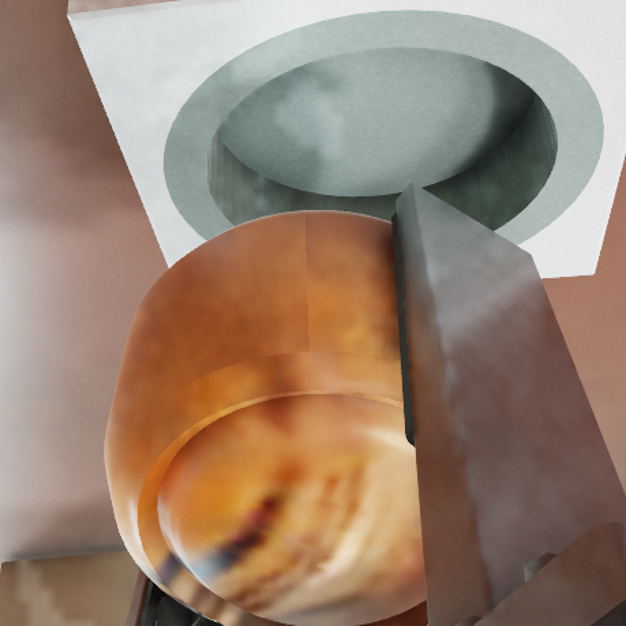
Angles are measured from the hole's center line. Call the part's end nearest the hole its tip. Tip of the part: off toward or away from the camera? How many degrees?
Away, 23°
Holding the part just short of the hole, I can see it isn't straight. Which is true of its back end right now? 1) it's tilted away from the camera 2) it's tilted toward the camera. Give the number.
2
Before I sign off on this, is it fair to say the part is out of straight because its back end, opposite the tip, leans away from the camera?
No
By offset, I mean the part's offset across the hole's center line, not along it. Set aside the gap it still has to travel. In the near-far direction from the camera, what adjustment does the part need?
Move it nearer the camera.
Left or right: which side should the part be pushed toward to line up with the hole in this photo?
right
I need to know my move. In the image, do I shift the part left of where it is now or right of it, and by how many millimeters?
Right of it, 14 mm
